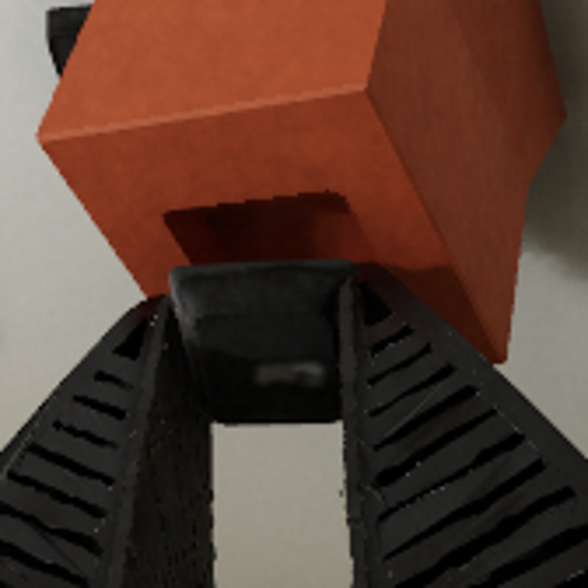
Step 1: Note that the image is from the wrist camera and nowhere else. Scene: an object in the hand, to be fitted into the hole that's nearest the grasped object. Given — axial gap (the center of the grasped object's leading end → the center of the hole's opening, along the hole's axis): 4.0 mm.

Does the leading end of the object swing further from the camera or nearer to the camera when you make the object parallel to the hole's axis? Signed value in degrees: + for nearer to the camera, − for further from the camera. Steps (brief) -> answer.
Leading end at [277, 300]
10 mm back along its center line: [268, 368]
If it were straight, that would be at [255, 383]
The difference has a component of 14.4 px nearer to the camera
At about 5.88 px/mm, that's 14.4 / 5.88 = 2.4 mm
Its rear end leans asin(2.4 / 10) = 14° that way, so its leading end points further from the camera
=> 14
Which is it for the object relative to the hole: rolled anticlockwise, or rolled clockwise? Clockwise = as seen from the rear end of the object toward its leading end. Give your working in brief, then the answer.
Across its leading end, its midline runs from [227, 302] to [327, 298]
Matched to the hole, that would run from [230, 311] to [324, 288]
So it's rolled about 14° clockwise
=> clockwise
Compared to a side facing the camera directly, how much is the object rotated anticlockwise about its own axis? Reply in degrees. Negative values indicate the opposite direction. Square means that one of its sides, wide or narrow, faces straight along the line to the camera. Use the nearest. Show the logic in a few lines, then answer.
Across its leading end, its midline runs from [227, 302] to [327, 298]
Square to the camera, that would run from [227, 293] to [327, 307]
So it's rolled about 13° anticlockwise
=> 13
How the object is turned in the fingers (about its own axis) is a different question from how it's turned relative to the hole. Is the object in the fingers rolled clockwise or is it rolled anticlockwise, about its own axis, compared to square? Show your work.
Across its leading end, its midline runs from [227, 302] to [327, 298]
Square in the fingers, that would run from [229, 308] to [325, 292]
So it's rolled about 9° clockwise
=> clockwise
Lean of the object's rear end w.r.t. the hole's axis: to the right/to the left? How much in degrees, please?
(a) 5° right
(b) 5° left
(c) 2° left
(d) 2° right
a
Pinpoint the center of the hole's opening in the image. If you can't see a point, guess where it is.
[285, 266]
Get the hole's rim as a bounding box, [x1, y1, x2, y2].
[157, 188, 412, 334]
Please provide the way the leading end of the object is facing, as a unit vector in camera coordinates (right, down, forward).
[0.16, -0.53, 0.83]
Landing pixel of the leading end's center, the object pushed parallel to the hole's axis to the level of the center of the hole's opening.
[285, 269]
